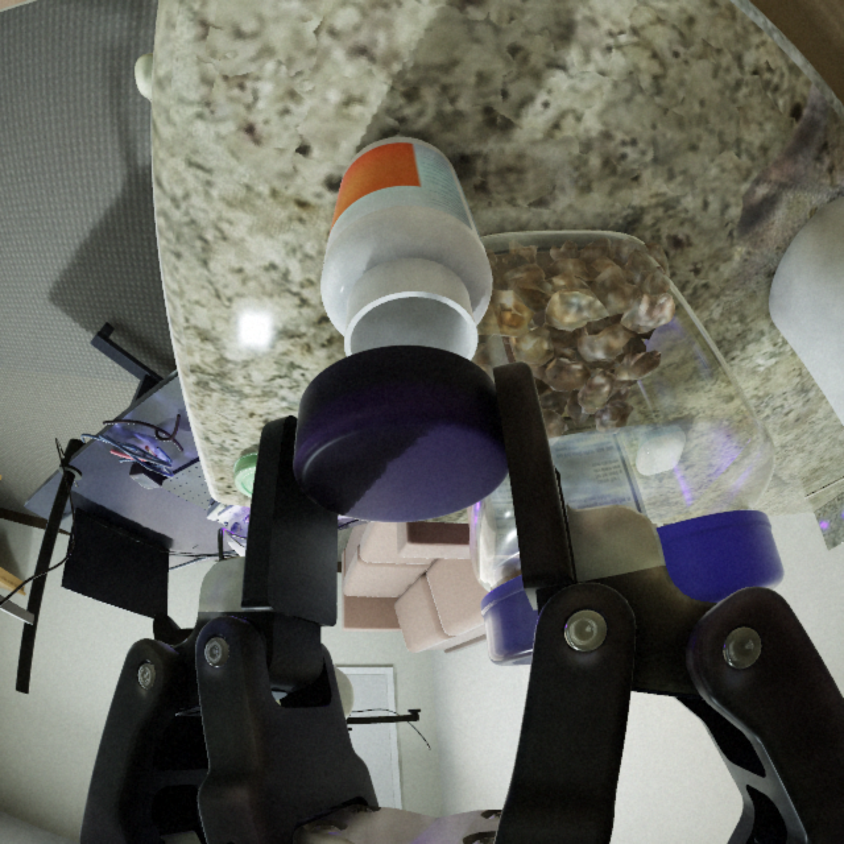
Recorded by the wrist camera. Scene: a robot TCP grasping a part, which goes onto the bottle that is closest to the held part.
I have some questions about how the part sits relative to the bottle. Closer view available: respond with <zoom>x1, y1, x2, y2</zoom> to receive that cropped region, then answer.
<zoom>180, 170, 550, 540</zoom>
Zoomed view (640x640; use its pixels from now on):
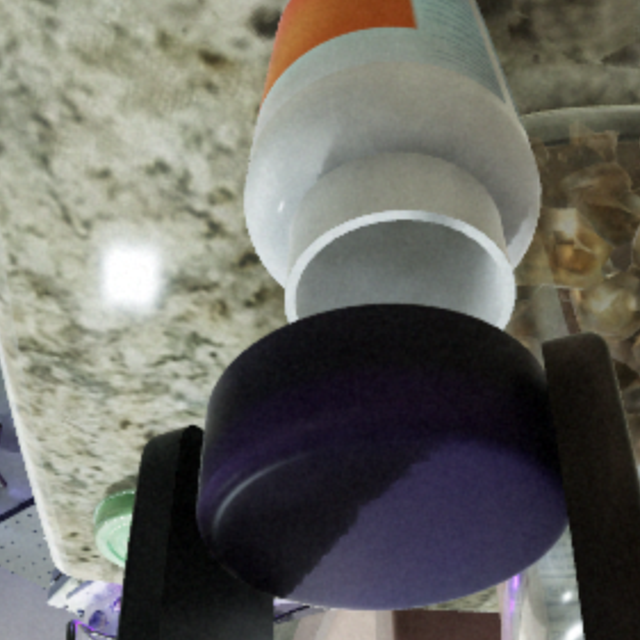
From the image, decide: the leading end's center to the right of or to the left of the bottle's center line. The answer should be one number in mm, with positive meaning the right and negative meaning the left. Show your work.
Leading end at [380, 427], bottle at [400, 304]
Gap along the axis ≈ 27.8 mm
Pushed straight on, it lands at [374, 268]
Its miss has a component of 24.4 px to the left
Scale that way ≈ 6.99 px/mm
Offset = 24.4 / 6.99 = 3.5 mm
Answer: -3.5
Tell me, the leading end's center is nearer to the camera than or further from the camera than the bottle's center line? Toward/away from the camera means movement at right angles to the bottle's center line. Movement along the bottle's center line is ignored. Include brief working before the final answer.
Leading end at [380, 427], bottle at [400, 304]
Gap along the axis ≈ 27.8 mm
Pushed straight on, it lands at [374, 268]
Its miss has a component of 37.5 px nearer to the camera
Scale that way ≈ 5.17 px/mm
Offset = 37.5 / 5.17 = 7.3 mm
Answer: nearer
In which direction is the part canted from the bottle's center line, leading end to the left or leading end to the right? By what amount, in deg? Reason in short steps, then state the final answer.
Leading end at [380, 427]
10 mm back along its center line: [386, 501]
If it were straight, that would be at [384, 501]
The difference has a component of 2.4 px to the right
At about 9.31 px/mm, that's 2.4 / 9.31 = 0.3 mm
Its tail end leans asin(0.3 / 10) = 2° that way, so its leading end points to the left
Answer: left, 2°
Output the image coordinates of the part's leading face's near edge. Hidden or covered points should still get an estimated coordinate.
[370, 300]
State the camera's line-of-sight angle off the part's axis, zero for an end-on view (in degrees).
53°
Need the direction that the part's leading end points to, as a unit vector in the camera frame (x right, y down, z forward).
[-0.09, -0.81, 0.59]
